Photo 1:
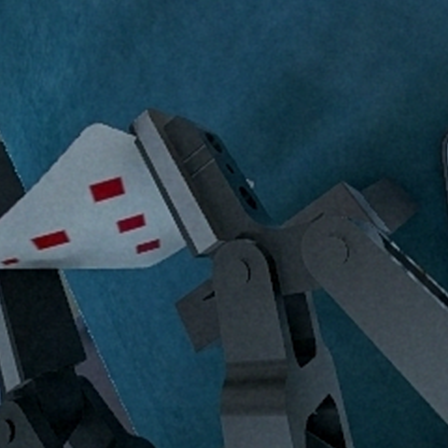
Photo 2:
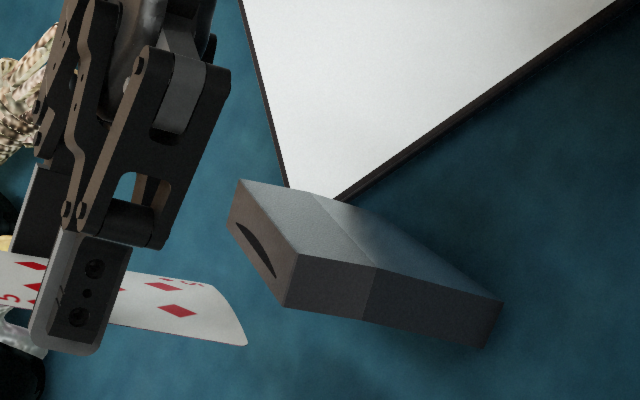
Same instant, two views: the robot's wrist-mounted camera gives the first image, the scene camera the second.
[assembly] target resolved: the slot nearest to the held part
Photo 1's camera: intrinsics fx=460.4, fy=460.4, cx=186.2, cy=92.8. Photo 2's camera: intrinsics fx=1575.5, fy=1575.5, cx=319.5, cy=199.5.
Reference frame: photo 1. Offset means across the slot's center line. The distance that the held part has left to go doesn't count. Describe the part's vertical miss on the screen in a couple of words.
Too far up
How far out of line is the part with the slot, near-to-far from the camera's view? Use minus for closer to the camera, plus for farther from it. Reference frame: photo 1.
+22.5 mm
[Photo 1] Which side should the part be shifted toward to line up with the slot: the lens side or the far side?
the lens side
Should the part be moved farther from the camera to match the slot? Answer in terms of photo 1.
No
